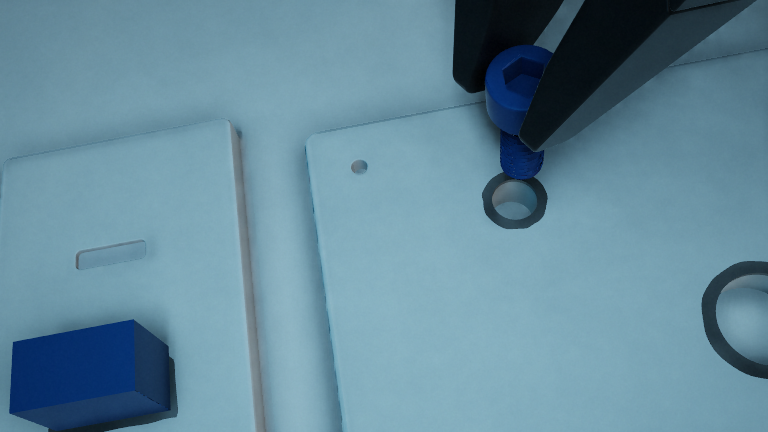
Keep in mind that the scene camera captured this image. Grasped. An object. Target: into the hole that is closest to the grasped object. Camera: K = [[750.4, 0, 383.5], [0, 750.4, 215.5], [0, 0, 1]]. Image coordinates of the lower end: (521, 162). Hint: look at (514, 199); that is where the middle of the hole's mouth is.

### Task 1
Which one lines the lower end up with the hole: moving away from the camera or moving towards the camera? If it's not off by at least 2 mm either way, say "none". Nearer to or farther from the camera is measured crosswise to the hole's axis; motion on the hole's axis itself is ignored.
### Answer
towards
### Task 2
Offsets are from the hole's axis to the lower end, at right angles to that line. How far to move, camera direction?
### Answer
5.9 mm toward the camera.
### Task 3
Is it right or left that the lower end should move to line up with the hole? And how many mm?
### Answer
0.2 mm left
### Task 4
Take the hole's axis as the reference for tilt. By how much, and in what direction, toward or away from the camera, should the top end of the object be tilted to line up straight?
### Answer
2° away from the camera
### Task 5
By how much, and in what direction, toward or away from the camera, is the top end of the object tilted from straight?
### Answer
2° toward the camera
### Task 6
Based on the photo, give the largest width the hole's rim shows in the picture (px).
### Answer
46
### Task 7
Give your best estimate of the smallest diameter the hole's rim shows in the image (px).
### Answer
40
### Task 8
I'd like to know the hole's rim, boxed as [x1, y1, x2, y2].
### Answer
[492, 179, 537, 219]
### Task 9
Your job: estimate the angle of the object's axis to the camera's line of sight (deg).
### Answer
28
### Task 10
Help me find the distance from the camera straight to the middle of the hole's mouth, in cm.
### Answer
14.9 cm
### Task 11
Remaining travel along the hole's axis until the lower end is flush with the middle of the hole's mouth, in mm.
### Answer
4.3 mm
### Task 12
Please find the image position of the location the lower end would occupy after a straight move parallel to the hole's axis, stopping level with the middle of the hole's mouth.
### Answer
(520, 173)
